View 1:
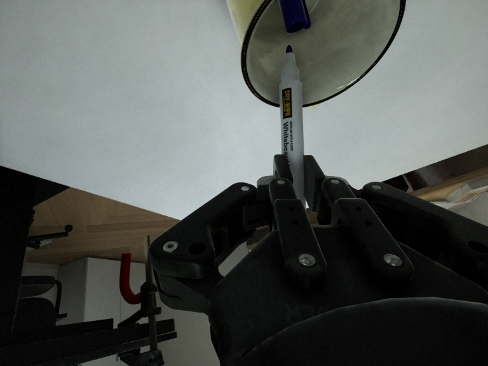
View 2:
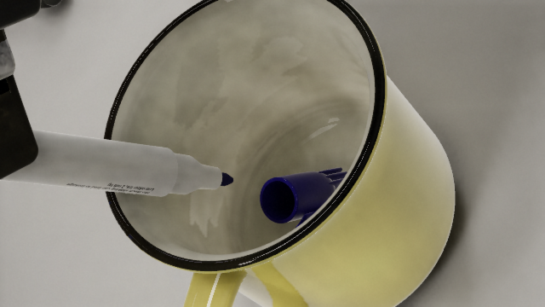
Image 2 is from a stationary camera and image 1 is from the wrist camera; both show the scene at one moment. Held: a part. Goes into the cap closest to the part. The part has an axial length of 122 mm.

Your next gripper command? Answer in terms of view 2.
Swing the part's tail end 13.4° toward the bottom of the picture and 9.5° to the near side, pivoting on its leading end. Move the part 10 mm toward the bottom of the picture and 7 mm to the near side. Then push it straight in.
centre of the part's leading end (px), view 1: (288, 45)
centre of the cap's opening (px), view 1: (296, 26)
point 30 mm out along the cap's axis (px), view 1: (307, 68)
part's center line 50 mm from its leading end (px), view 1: (291, 115)
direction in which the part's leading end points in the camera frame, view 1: [-0.02, -1.00, 0.09]
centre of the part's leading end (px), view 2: (232, 180)
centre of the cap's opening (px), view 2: (278, 200)
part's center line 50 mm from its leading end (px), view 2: (103, 164)
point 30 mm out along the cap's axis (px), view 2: (223, 213)
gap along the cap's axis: 13 mm
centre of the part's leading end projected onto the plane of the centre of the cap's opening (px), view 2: (256, 176)
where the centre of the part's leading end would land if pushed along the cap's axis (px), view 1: (284, 26)
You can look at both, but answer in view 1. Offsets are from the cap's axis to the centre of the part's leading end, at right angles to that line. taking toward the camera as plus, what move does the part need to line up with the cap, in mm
-9 mm
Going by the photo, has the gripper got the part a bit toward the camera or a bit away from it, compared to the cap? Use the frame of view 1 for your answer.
A bit toward the camera, 9 mm.
